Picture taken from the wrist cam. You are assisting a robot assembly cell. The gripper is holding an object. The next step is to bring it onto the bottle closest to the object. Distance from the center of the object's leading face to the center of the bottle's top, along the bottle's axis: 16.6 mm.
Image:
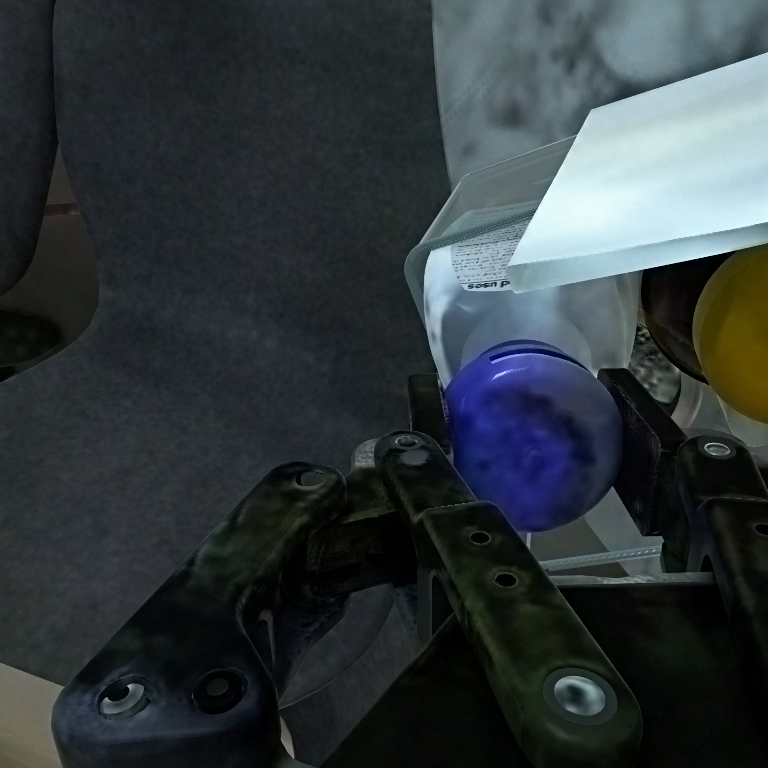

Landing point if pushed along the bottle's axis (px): (523, 394)
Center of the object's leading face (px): (520, 428)
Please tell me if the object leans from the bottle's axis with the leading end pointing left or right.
Left
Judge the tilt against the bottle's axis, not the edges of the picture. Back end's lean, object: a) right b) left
a
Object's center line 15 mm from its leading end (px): (534, 454)
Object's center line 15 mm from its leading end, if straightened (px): (517, 465)
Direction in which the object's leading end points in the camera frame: [0.00, -0.29, 0.96]
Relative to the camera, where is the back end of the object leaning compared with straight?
Toward the camera
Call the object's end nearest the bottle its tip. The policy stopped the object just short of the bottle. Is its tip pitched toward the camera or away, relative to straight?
Its tip is pitched away from the camera.
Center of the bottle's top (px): (523, 395)
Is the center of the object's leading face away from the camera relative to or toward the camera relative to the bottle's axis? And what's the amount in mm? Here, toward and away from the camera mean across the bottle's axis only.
Toward, 0.3 mm
